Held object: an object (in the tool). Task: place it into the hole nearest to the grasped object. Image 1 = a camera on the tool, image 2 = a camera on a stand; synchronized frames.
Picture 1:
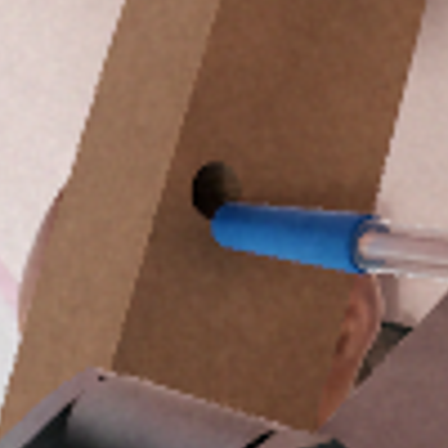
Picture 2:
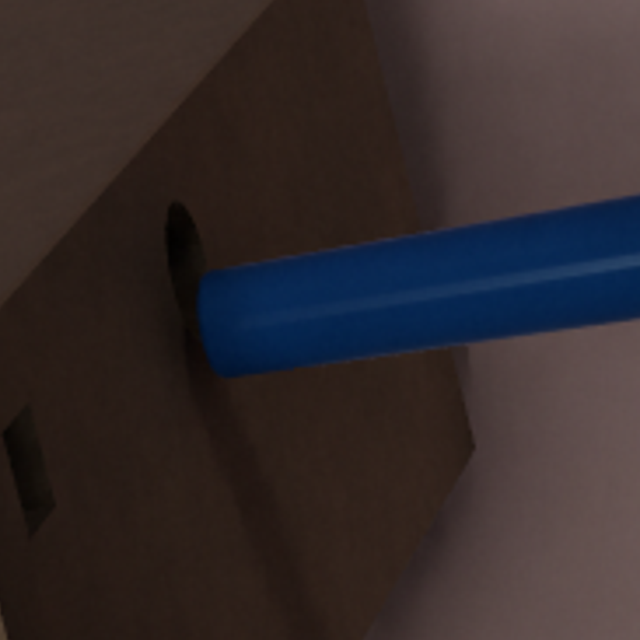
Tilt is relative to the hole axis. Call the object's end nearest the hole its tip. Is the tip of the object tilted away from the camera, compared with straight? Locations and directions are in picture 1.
No

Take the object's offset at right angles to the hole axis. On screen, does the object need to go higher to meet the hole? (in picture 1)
Yes

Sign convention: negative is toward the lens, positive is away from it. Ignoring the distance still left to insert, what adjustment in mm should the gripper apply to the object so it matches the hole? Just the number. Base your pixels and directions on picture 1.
-2.3
